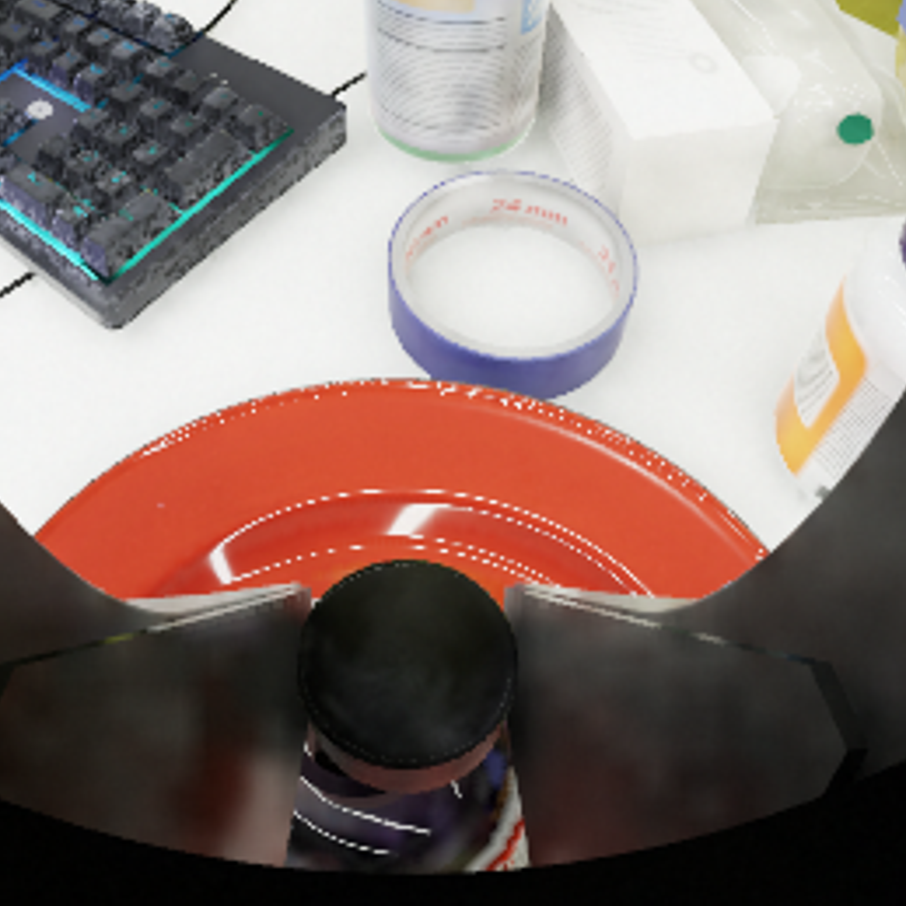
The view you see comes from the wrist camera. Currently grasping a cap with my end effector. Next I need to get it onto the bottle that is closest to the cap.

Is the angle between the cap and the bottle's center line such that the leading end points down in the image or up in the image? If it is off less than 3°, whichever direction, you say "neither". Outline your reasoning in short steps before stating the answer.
Leading end at (407, 697)
20 mm back along its center line: (408, 657)
If it were straight, that would be at (407, 655)
The difference has a component of 2.5 px down in the image
At about 8.15 px/mm, that's 2.5 / 8.15 = 0.3 mm
Its tail end leans asin(0.3 / 20) = 1° that way, so its leading end points up in the image
Final answer: neither

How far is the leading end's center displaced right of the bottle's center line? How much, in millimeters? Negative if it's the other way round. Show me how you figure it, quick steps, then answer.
Leading end at (407, 697), bottle at (357, 720)
Gap along the axis ≈ 3.1 mm
Pushed straight on, it lands at (407, 703)
Its miss has a component of 50.5 px right
Scale that way ≈ 7.24 px/mm
Offset = 50.5 / 7.24 = 7.0 mm
Final answer: +7.0

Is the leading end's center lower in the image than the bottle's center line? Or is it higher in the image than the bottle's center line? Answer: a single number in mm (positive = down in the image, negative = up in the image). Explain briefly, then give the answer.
Leading end at (407, 697), bottle at (357, 720)
Gap along the axis ≈ 3.1 mm
Pushed straight on, it lands at (407, 703)
Its miss has a component of 16.8 px up in the image
Scale that way ≈ 6.9 px/mm
Offset = 16.8 / 6.9 = 2.4 mm
Final answer: -2.4

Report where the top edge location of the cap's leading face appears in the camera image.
(406, 605)

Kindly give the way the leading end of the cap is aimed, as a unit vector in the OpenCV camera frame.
[0.03, 0.54, 0.84]

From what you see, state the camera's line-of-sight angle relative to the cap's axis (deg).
14

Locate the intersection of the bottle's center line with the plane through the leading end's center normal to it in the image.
(355, 715)

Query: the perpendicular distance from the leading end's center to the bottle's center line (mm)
7.4
